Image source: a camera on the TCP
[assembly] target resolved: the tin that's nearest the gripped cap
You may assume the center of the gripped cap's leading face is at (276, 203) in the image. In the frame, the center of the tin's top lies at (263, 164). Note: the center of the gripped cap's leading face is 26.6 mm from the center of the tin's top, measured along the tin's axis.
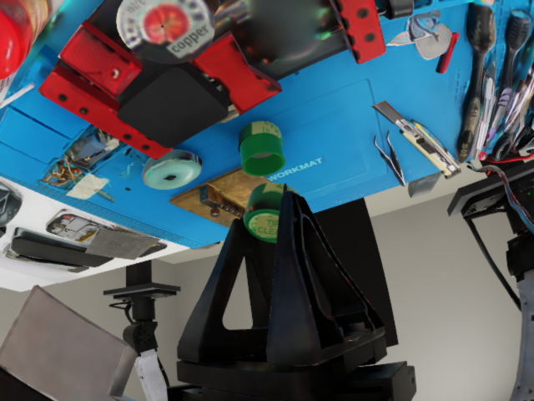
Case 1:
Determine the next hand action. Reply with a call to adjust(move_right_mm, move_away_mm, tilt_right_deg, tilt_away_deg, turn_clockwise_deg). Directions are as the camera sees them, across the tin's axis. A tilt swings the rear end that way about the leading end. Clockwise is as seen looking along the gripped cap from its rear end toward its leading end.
adjust(-3.5, 0.7, 16, 22, 0)
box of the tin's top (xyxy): [241, 151, 285, 176]
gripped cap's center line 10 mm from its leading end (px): (273, 216)
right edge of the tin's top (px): (285, 161)
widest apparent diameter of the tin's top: 44 px
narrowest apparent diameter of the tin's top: 24 px
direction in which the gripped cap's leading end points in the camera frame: [0.18, -0.69, 0.70]
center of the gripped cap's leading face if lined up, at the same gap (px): (269, 204)
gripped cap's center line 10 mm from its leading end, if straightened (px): (279, 220)
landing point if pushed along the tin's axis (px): (269, 163)
